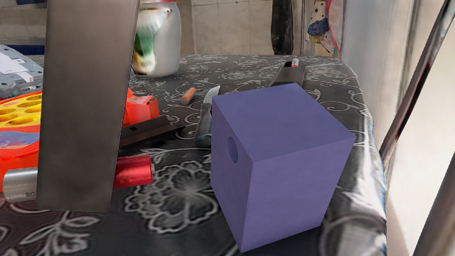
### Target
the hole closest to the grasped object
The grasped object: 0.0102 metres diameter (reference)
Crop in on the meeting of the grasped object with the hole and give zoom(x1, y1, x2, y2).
zoom(90, 56, 290, 256)
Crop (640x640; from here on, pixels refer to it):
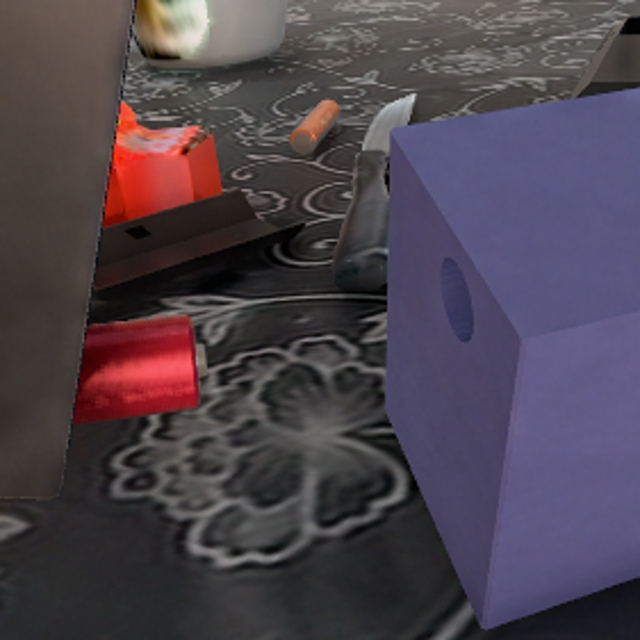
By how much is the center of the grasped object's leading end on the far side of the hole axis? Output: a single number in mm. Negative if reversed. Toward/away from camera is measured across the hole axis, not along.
-5
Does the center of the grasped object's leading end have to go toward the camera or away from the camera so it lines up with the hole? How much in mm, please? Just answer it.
Away, 5 mm
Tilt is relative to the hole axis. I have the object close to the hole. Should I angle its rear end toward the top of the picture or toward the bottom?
Bottom
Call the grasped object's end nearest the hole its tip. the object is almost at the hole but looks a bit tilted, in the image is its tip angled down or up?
its tip is angled down.
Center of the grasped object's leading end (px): (205, 359)
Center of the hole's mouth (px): (456, 300)
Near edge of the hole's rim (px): (470, 296)
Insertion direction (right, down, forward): [0.93, -0.19, 0.31]
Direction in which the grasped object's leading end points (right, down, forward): [0.96, -0.09, 0.27]
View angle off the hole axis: 72°
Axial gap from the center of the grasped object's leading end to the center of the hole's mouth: 31 mm
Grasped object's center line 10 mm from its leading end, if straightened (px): (110, 380)
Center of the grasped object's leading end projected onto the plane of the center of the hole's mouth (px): (469, 299)
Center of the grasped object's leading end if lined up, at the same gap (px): (203, 357)
